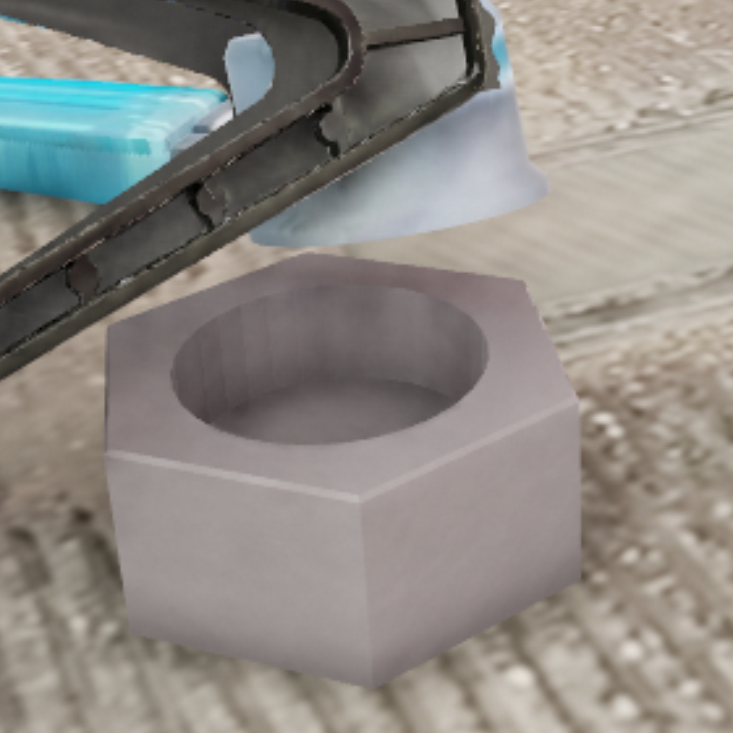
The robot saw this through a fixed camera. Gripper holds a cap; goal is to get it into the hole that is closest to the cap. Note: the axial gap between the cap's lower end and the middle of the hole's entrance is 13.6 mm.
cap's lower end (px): [399, 213]
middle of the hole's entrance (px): [329, 358]
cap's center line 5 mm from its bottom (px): [392, 167]
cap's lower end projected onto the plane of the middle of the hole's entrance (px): [405, 324]
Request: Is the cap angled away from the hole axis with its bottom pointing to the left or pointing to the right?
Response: right
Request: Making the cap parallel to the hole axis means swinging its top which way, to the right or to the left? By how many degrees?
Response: right, 5 degrees
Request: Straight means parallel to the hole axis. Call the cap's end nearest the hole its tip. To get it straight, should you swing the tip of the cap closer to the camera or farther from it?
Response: farther
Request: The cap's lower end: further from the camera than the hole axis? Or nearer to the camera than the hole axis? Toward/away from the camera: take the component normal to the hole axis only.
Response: further
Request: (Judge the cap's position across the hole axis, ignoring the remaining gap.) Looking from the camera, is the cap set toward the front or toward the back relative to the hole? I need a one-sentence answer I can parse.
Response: It is set toward the back.
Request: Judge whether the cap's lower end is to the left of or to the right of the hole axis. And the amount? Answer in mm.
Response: right, 8.7 mm
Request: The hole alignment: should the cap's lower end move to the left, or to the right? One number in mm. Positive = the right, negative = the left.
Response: -8.7
